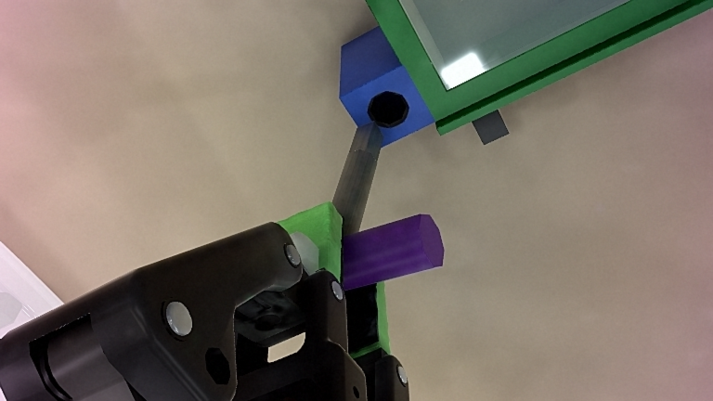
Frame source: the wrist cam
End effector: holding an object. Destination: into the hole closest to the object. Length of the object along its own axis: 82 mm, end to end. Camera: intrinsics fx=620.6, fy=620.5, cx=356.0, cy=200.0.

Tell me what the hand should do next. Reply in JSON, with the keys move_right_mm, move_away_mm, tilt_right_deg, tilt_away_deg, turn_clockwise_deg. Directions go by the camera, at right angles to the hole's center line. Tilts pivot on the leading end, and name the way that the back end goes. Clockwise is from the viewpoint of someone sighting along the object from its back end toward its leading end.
{"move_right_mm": 6.9, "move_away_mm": -5.5, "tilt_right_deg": 11, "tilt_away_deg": -3, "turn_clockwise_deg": 0}
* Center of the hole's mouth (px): (388, 110)
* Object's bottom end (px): (371, 128)
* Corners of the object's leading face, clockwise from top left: (359, 124), (374, 118), (383, 132), (368, 138)
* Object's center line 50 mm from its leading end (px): (345, 214)
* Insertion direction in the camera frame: [0.00, -0.60, 0.80]
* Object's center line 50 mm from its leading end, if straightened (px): (375, 207)
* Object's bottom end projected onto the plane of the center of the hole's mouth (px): (371, 123)
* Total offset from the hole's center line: 8.8 mm
